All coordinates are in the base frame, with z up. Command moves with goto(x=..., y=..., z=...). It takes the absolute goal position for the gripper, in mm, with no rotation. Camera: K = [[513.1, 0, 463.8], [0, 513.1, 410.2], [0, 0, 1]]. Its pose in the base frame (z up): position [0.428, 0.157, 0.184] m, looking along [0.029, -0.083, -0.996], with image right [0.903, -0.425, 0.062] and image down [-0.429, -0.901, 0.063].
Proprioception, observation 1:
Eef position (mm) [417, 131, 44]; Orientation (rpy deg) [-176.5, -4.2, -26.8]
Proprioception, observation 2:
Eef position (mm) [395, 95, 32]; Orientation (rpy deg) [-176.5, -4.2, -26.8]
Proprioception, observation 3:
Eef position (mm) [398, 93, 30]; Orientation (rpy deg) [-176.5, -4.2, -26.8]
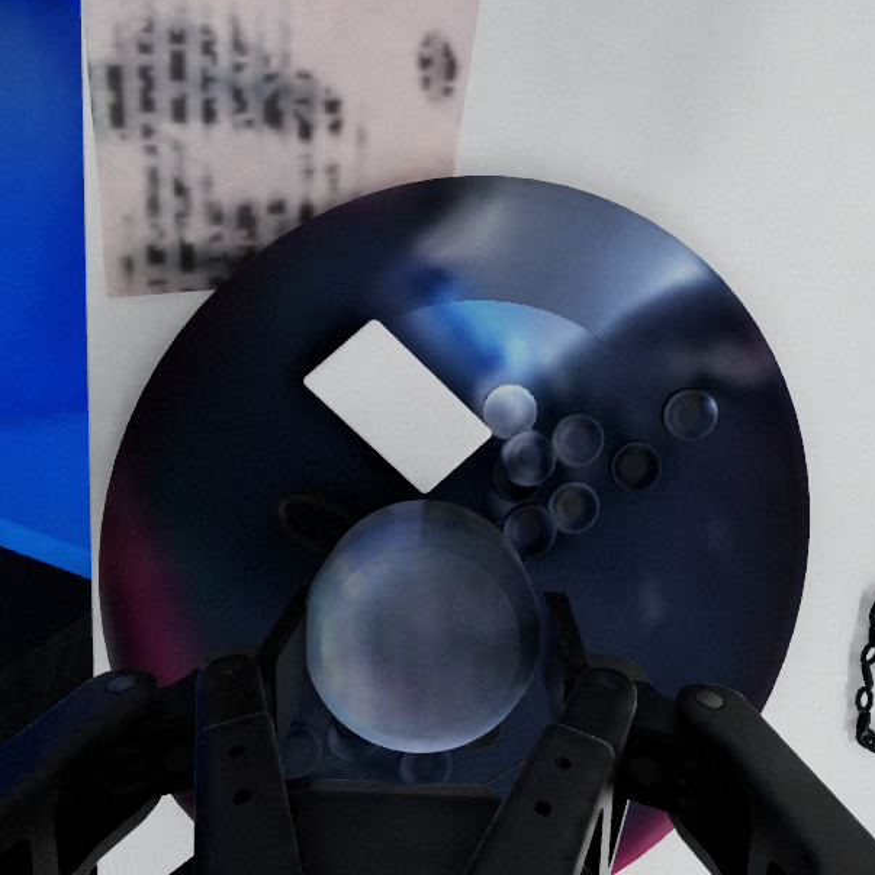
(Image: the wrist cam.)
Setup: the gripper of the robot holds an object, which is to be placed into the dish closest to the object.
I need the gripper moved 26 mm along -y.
goto(x=398, y=67, z=30)
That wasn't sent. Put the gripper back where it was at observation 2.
goto(x=395, y=95, z=32)
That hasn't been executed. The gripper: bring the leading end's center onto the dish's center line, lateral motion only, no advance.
goto(x=415, y=92, z=30)
